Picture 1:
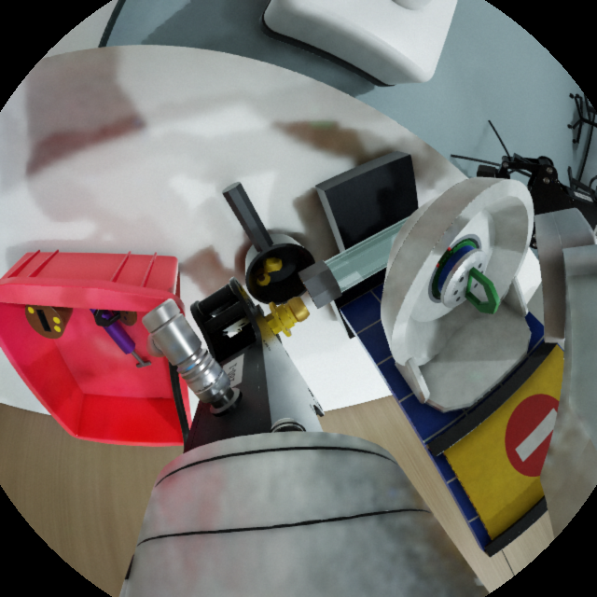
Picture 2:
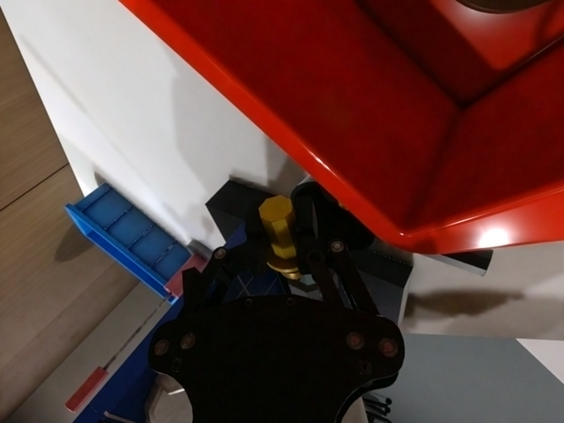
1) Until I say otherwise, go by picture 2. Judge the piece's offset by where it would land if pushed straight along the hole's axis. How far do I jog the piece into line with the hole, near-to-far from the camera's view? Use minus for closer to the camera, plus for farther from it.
+1.3 mm

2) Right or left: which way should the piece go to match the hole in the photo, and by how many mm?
Right, 7.7 mm
